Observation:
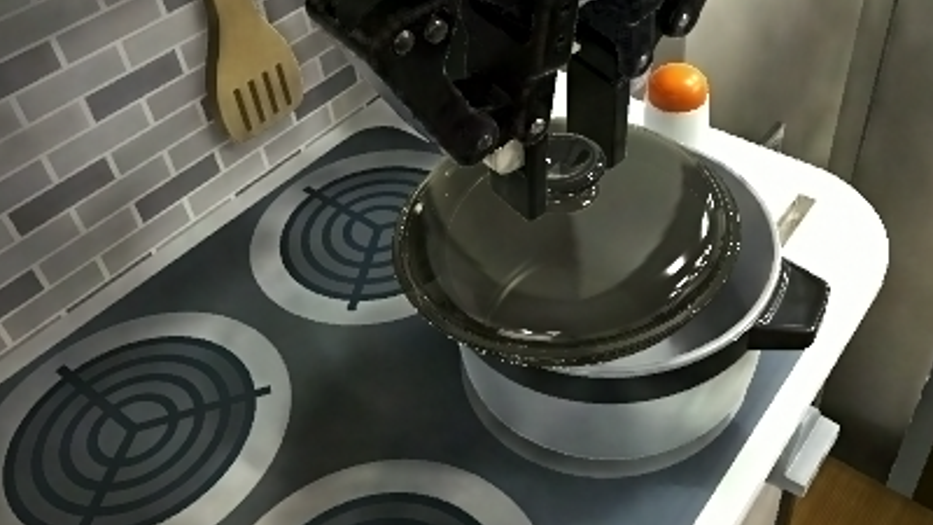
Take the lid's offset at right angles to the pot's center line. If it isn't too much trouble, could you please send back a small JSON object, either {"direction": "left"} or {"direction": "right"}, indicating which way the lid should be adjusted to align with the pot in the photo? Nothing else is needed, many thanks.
{"direction": "right"}

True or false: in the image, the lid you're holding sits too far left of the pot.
True

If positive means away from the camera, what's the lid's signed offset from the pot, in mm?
-11.8 mm

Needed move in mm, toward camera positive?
-11.8 mm

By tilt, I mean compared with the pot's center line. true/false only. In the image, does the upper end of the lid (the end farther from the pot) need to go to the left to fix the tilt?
false

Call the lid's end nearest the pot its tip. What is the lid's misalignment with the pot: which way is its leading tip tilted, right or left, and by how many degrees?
Right, 2 degrees
